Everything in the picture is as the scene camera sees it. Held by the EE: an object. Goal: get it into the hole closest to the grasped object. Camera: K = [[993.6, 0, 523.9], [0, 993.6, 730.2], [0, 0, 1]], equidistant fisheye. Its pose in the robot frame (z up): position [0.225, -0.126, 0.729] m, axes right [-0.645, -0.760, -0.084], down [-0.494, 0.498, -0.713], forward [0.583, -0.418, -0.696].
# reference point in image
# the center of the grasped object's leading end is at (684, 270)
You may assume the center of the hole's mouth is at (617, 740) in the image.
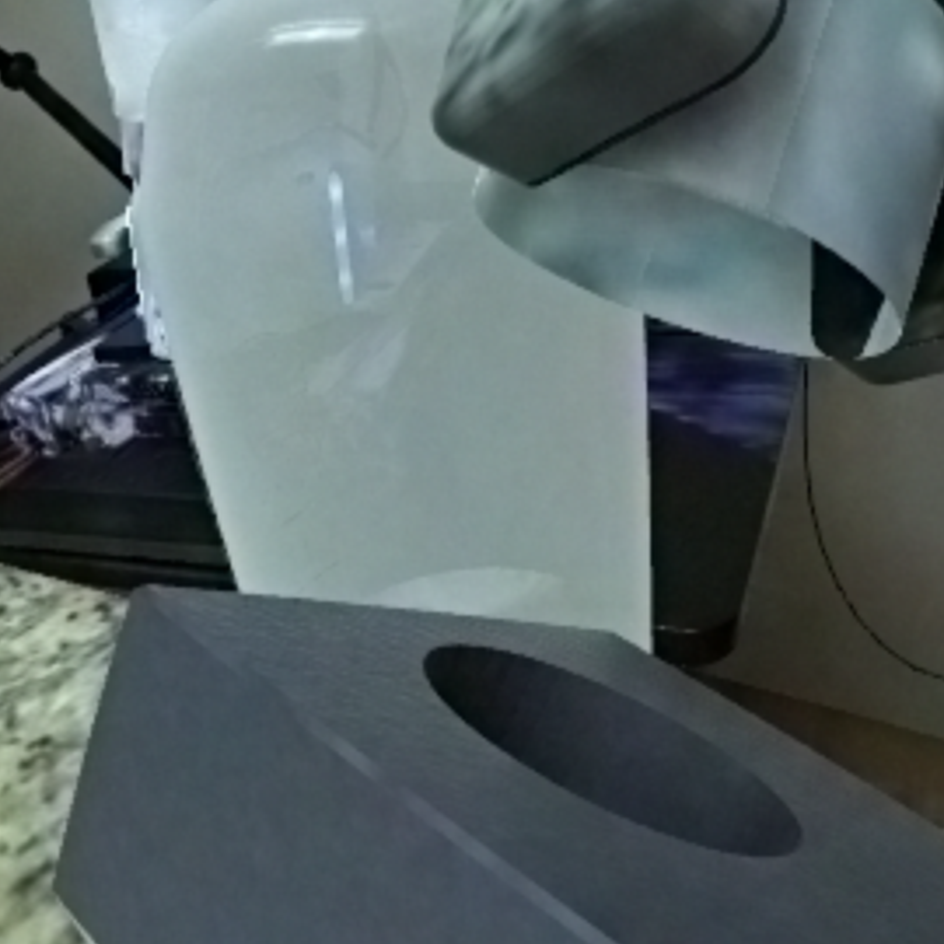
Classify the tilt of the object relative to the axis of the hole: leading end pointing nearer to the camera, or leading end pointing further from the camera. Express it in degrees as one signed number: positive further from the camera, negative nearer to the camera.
-6
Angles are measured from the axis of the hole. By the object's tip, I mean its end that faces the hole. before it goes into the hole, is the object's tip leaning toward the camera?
yes
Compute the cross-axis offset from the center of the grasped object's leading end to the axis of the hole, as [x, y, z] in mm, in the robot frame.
[-4.4, -9.0, -7.1]
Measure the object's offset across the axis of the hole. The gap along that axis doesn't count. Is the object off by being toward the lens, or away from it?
Toward the lens, 6.7 mm.
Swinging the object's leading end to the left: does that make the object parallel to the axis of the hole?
Yes
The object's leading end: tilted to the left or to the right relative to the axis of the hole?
Right
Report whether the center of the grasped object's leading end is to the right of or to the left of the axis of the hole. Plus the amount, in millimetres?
Left, 10.3 mm
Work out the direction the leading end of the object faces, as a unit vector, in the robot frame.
[-0.15, 0.63, -0.76]
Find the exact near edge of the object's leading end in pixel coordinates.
(696, 187)
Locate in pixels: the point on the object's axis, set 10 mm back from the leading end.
(725, 149)
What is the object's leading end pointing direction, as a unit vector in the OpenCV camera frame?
[-0.32, 0.93, 0.18]
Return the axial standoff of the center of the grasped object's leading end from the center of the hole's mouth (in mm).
34.0 mm
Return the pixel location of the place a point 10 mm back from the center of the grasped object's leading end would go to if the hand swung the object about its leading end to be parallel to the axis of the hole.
(740, 150)
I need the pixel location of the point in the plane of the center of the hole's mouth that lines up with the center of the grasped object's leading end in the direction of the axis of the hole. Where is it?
(484, 703)
